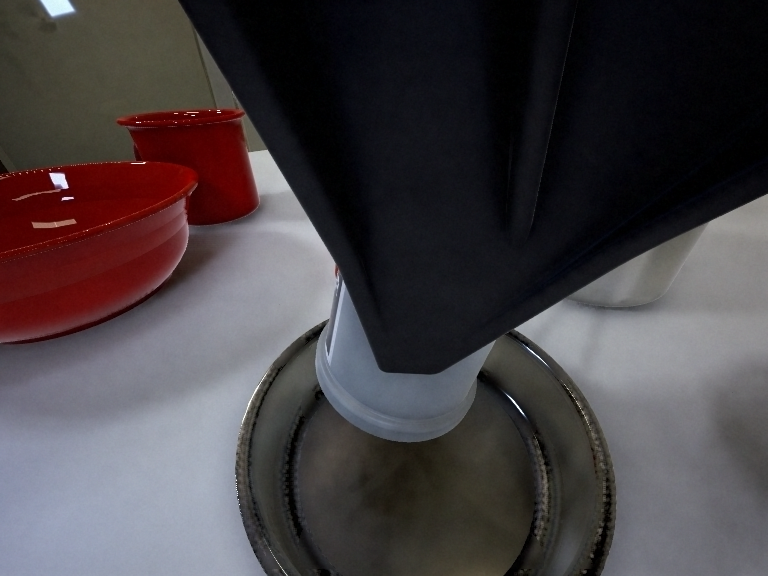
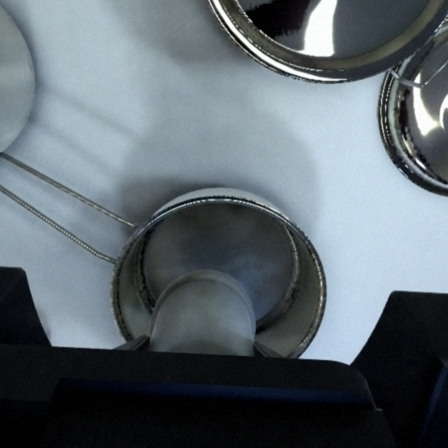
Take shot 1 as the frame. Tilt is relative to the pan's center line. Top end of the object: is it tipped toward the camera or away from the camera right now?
toward
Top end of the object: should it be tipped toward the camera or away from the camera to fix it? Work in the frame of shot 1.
away
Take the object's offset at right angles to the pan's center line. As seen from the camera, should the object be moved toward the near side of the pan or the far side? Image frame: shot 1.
near
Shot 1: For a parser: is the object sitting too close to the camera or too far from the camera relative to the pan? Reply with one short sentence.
It is too far from the camera.
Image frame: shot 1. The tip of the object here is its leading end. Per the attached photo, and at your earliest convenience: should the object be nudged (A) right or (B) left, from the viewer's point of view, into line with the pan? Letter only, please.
A
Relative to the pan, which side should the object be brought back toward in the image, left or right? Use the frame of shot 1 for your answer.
Right
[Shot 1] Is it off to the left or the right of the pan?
left
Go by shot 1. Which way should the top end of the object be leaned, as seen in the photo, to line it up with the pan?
Left
